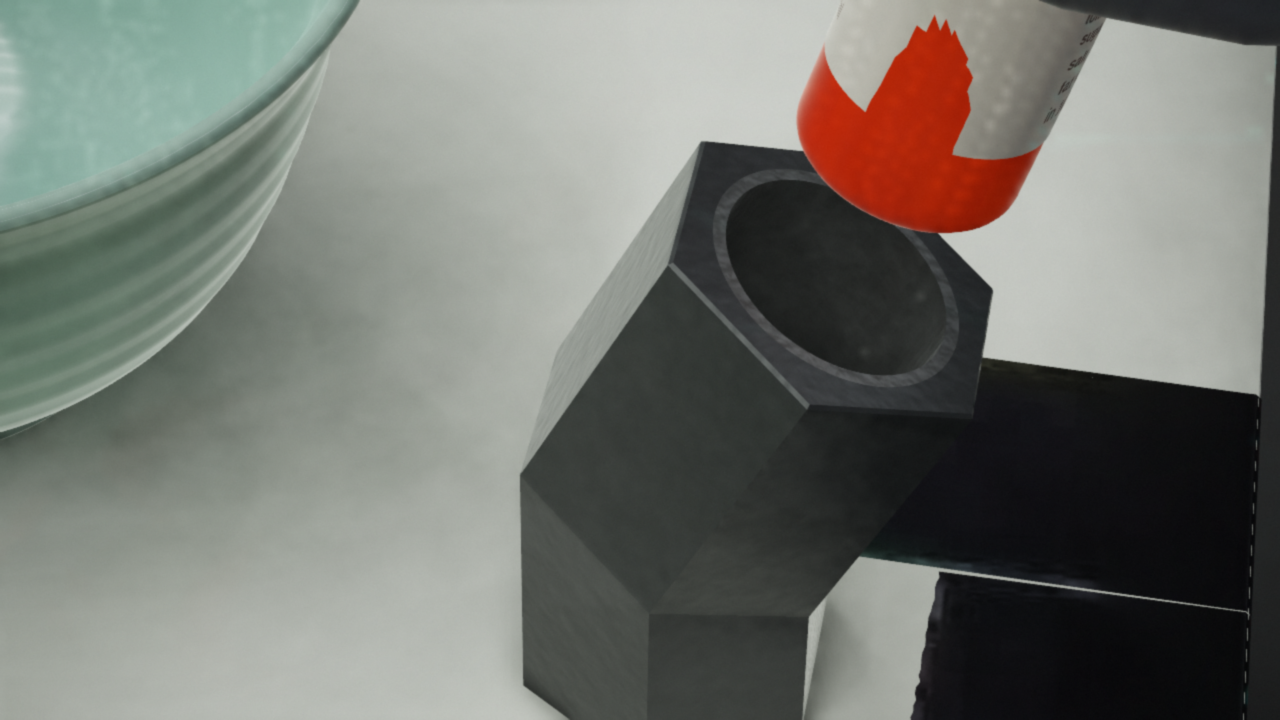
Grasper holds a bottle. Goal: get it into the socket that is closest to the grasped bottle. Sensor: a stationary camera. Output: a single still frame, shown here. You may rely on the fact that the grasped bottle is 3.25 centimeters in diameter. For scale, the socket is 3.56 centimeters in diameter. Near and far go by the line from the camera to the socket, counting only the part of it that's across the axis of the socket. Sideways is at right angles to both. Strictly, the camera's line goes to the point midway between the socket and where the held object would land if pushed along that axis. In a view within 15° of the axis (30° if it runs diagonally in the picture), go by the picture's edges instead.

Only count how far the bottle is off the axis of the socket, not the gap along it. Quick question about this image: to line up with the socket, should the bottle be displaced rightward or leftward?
It should be displaced rightward.
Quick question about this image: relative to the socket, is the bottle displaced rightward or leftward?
It's displaced leftward.
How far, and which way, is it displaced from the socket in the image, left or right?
2.2 mm left
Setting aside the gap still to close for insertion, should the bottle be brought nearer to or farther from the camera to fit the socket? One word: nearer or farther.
farther
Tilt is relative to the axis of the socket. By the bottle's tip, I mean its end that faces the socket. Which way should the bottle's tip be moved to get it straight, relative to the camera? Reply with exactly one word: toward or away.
away
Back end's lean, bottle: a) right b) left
b
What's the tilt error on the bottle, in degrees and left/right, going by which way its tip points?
10° right
